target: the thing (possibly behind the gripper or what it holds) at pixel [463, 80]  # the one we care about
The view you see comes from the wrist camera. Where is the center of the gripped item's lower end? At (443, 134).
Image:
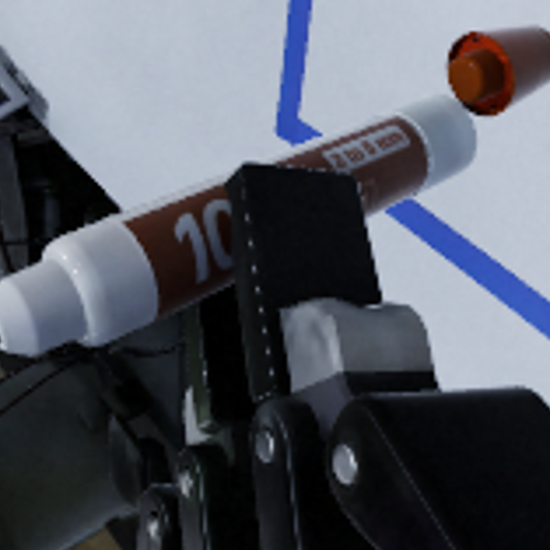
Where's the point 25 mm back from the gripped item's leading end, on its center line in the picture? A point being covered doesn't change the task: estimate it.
(368, 167)

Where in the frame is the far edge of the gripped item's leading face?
(413, 144)

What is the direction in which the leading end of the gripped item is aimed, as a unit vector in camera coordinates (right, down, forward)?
[0.76, -0.31, 0.57]

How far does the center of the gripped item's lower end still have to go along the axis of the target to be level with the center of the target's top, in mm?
3 mm

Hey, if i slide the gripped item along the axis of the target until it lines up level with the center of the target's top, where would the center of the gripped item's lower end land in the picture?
(453, 130)

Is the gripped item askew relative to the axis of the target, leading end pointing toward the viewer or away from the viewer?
away

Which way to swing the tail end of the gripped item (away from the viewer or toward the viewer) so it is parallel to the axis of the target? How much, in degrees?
5° away

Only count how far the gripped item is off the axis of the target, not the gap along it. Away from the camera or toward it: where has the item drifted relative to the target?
Away from it
